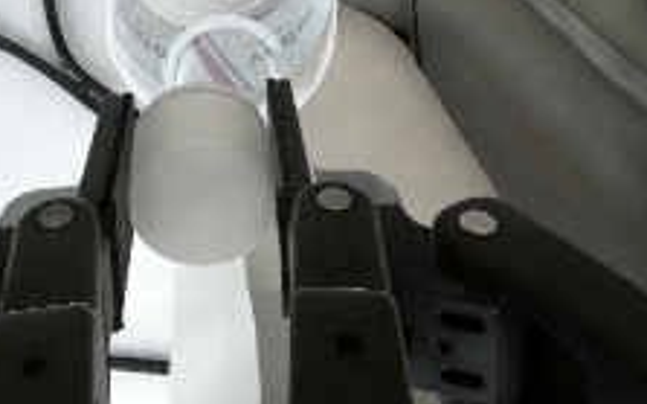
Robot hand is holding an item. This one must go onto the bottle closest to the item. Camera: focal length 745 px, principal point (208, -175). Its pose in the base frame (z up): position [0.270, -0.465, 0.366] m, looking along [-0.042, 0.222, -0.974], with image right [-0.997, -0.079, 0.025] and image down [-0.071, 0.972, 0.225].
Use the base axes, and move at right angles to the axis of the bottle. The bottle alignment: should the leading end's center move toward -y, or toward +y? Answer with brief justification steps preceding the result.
Move to the right ≈ 6.1 mm, along [-0.99, -0.13, 0.00]
Move further from the camera ≈ -2.4 mm, along [-0.13, 0.99, 0.00]
y: 6.1 × -0.13 + -2.4 × 0.99 = -3.2 mm
Answer: -y
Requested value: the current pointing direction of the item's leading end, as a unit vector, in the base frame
[0.00, -0.01, -1.00]
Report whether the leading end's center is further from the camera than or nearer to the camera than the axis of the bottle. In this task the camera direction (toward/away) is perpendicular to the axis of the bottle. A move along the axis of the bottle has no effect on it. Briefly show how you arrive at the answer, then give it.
Leading end at (200, 142), bottle at (229, 119)
Gap along the axis ≈ 3.7 mm
Pushed straight on, it lands at (200, 131)
Its miss has a component of 10.1 px further from the camera
Scale that way ≈ 4.28 px/mm
Offset = 10.1 / 4.28 = 2.4 mm
Answer: Further
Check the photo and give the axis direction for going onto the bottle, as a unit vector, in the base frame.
[0.00, 0.00, -1.00]
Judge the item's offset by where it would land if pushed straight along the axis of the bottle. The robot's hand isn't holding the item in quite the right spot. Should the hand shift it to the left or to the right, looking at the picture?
It should shift it to the right.
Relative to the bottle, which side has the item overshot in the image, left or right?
Left
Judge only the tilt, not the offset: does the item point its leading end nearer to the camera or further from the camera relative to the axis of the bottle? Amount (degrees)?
0 degrees
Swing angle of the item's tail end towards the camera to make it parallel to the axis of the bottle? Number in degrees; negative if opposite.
0
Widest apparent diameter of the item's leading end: 136 px
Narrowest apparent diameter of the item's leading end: 118 px
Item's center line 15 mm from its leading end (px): (201, 195)
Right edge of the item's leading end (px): (268, 138)
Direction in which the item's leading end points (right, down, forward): [-0.02, -0.23, 0.97]
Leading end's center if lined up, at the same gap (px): (230, 130)
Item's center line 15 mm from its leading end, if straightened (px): (201, 194)
